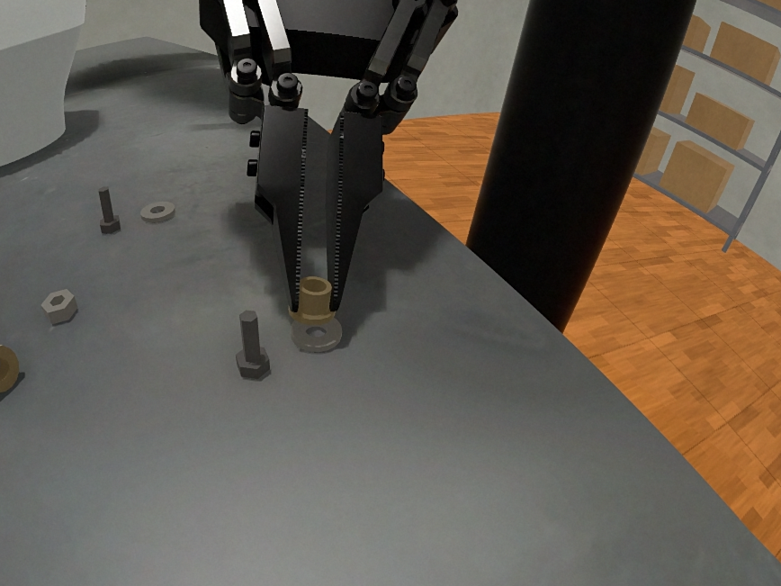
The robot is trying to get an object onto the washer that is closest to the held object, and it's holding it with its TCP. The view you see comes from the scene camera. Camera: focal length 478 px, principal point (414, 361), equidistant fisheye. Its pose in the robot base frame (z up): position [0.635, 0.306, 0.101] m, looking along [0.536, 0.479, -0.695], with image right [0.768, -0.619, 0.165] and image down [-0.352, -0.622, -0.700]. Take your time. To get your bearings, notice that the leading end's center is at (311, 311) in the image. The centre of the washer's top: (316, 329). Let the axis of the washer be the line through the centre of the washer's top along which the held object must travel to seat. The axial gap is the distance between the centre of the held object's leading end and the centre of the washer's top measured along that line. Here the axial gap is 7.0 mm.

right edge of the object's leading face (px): (335, 313)
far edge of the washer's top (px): (316, 312)
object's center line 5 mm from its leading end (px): (313, 297)
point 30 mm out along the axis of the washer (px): (320, 245)
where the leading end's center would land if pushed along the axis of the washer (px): (311, 328)

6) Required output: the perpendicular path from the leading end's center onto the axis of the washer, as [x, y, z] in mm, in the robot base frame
[1.3, -0.8, 0.0]

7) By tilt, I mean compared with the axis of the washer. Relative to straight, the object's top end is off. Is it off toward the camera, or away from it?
away

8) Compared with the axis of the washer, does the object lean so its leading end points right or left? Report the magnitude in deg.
left, 4°
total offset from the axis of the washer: 2 mm
